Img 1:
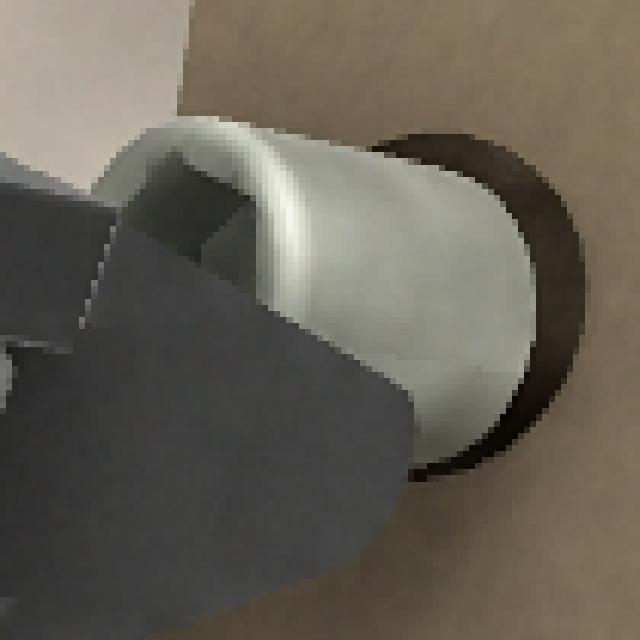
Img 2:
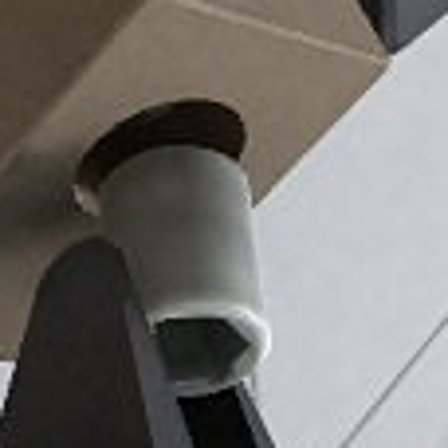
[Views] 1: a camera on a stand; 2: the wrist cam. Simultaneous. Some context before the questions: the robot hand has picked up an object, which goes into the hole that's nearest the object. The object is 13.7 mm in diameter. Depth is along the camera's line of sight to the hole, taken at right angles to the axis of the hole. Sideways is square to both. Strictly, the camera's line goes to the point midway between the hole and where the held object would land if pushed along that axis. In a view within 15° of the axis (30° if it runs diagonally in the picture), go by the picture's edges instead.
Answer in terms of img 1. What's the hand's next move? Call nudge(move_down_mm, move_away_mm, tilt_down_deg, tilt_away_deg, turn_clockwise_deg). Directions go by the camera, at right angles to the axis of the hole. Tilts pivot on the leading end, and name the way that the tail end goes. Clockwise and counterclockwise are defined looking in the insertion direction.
nudge(-0.5, 1.7, -11, -11, 0)
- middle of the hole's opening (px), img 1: x=422, y=302
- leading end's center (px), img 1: x=426, y=316
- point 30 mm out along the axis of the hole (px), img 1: x=124, y=145
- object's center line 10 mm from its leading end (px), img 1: x=286, y=293
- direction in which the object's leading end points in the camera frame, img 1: [0.63, 0.23, 0.74]
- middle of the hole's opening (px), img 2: x=161, y=161
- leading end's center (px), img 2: x=173, y=190
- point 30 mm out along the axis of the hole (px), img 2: x=286, y=446
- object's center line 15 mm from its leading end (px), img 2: x=187, y=327
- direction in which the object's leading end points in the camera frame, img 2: [-0.09, -0.67, 0.73]
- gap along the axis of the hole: 2 mm
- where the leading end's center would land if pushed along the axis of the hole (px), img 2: x=165, y=171
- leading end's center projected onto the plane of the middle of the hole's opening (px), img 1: x=445, y=326

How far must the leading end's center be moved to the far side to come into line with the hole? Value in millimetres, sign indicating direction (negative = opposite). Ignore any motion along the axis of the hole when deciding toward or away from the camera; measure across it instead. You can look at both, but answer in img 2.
-2

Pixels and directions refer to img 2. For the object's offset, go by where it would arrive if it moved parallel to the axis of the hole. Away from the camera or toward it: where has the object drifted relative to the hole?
Away from it

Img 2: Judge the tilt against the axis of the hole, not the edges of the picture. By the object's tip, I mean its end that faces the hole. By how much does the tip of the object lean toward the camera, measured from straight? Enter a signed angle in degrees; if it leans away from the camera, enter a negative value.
-8°
